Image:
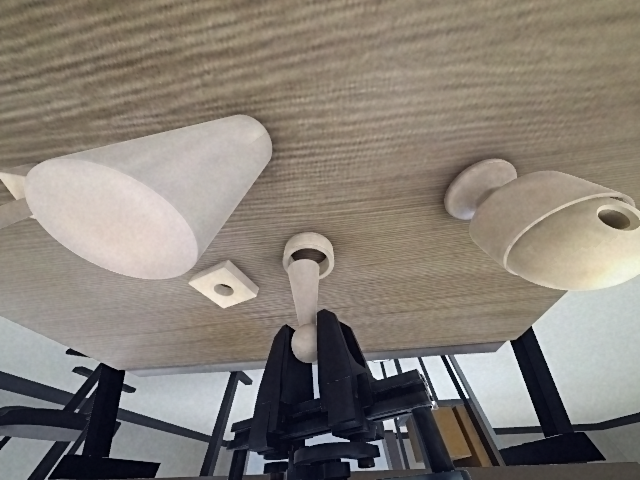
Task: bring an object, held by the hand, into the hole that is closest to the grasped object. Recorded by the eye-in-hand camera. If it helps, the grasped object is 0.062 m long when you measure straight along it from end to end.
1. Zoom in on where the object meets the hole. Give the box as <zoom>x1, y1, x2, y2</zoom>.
<zoom>240, 240, 410, 410</zoom>
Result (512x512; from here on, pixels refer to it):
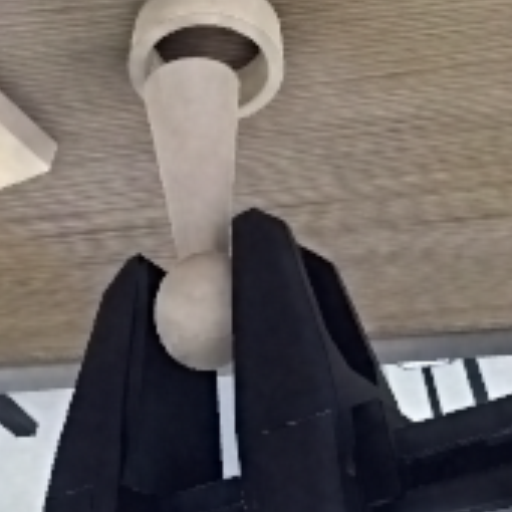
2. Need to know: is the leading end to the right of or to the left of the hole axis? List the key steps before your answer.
Leading end at [191, 87], hole at [206, 73]
Gap along the axis ≈ 5.4 mm
Pushed straight in, it lands at [192, 72]
Its miss has a component of 13.6 px to the left
Scale that way ≈ 3.81 px/mm
Offset = 13.6 / 3.81 = 3.6 mm
Final answer: Left
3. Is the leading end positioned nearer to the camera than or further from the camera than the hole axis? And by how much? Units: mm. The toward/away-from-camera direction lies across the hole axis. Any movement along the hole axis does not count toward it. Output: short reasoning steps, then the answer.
Leading end at [191, 87], hole at [206, 73]
Gap along the axis ≈ 5.4 mm
Pushed straight in, it lands at [192, 72]
Its miss has a component of 0.1 px nearer to the camera
Scale that way ≈ 2.71 px/mm
Offset = 0.1 / 2.71 = 0.0 mm
Final answer: 0.0 mm
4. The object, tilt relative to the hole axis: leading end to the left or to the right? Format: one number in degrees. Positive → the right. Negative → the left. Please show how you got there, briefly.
Leading end at [191, 87]
50 mm back along its center line: [206, 296]
If it were straight, that would be at [177, 285]
The difference has a component of 29.7 px to the right
At about 5.31 px/mm, that's 29.7 / 5.31 = 5.6 mm
Its back end leans asin(5.6 / 50) = 6° that way, so its leading end points to the left
Final answer: -6
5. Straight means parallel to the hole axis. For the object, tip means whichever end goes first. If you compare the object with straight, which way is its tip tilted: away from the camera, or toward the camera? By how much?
Toward the camera, 6 degrees
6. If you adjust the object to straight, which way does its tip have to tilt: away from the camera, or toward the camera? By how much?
Away from the camera, 6 degrees
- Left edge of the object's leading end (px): [143, 89]
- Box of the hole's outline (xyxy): [143, 26, 267, 114]
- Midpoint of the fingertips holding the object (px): [217, 258]
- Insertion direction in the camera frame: [-0.02, -0.61, 0.79]
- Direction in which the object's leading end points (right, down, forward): [-0.12, -0.69, 0.71]
